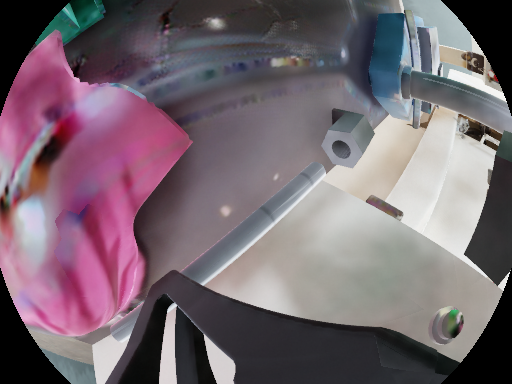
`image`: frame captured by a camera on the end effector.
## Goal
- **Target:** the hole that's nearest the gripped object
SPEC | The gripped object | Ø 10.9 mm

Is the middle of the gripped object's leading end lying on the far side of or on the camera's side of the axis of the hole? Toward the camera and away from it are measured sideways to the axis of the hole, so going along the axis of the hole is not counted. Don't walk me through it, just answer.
Camera's side
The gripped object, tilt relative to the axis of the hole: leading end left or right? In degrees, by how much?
4° right
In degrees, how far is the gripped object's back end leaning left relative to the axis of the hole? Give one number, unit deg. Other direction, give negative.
4
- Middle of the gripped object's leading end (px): (318, 169)
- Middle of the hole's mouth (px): (341, 149)
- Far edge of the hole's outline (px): (336, 155)
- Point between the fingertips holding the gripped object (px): (177, 286)
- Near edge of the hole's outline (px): (346, 143)
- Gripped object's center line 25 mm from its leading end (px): (289, 195)
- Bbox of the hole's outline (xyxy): [331, 140, 350, 158]
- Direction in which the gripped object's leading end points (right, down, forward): [0.73, -0.58, 0.35]
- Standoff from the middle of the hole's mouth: 29.8 mm
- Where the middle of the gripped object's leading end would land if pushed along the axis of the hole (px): (339, 144)
